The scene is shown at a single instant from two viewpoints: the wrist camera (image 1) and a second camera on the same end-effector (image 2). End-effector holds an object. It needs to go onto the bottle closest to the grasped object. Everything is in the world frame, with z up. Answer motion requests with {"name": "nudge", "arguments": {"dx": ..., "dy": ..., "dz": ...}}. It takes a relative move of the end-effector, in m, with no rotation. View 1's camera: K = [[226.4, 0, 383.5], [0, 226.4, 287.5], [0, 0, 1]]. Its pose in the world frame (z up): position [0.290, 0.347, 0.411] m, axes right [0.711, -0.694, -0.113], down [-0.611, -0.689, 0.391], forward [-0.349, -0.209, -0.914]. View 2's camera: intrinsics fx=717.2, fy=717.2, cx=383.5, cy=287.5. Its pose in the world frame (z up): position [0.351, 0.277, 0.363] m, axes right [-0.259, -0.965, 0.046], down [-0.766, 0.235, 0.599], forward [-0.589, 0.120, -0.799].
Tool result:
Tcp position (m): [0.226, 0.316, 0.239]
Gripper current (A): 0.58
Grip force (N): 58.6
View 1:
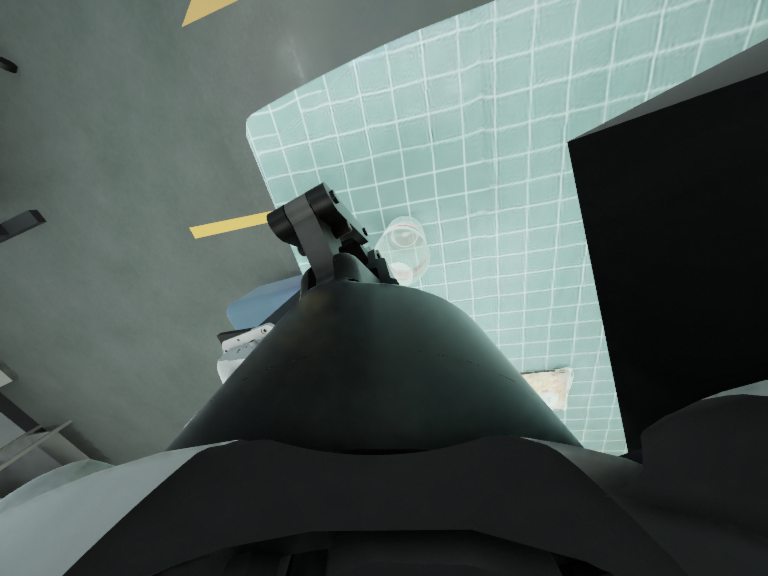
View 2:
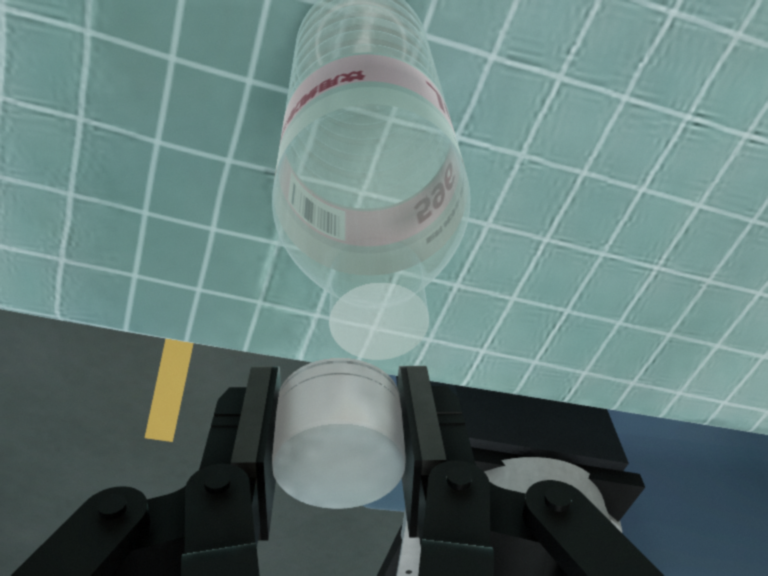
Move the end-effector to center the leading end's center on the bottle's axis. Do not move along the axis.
{"name": "nudge", "arguments": {"dx": 0.009, "dy": -0.014, "dz": 0.000}}
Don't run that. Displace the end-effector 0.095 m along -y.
{"name": "nudge", "arguments": {"dx": 0.000, "dy": -0.095, "dz": 0.000}}
